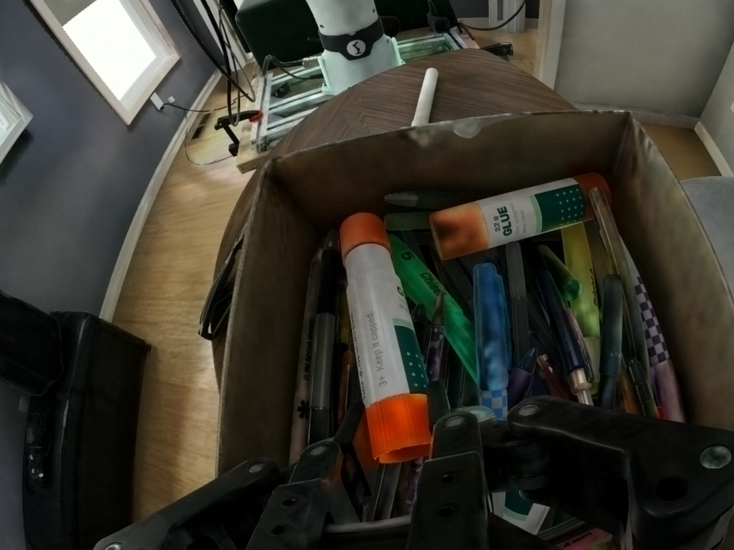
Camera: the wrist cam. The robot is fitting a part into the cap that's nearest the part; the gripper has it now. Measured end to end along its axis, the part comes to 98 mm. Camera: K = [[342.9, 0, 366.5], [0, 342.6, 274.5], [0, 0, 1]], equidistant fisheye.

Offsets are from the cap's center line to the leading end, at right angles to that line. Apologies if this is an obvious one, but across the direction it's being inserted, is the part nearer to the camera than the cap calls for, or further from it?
nearer
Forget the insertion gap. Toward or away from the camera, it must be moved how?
Away from the camera
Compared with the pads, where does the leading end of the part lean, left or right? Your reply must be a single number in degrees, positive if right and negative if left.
-2
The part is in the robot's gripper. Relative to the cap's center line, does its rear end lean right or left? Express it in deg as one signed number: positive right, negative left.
1
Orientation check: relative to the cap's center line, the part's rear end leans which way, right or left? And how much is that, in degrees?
Right, 1°
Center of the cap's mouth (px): (367, 259)
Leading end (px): (367, 260)
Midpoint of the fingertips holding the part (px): (404, 412)
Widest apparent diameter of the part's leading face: 45 px
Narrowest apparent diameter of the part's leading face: 32 px
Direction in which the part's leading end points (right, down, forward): [-0.15, -0.72, 0.68]
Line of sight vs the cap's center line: 45°
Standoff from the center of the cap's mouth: 0.22 cm
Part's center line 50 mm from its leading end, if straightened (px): (383, 343)
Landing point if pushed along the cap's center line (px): (367, 257)
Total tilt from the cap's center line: 1°
